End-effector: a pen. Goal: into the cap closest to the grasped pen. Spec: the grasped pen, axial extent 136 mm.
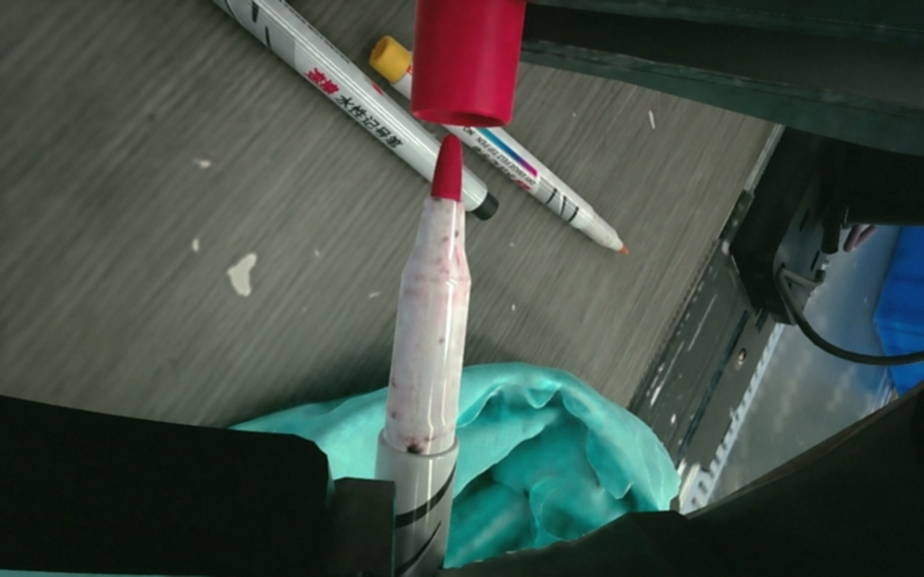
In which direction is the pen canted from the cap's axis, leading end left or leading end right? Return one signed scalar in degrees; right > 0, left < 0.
1
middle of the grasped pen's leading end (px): [452, 134]
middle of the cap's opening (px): [460, 119]
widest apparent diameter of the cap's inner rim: 85 px
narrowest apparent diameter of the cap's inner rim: 13 px
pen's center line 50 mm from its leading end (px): [407, 538]
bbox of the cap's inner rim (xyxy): [417, 111, 502, 126]
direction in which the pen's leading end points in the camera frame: [0.12, -0.98, -0.17]
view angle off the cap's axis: 81°
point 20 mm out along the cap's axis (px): [443, 302]
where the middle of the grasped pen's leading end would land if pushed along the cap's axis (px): [453, 121]
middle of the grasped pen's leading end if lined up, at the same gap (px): [458, 132]
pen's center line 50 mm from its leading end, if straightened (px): [416, 538]
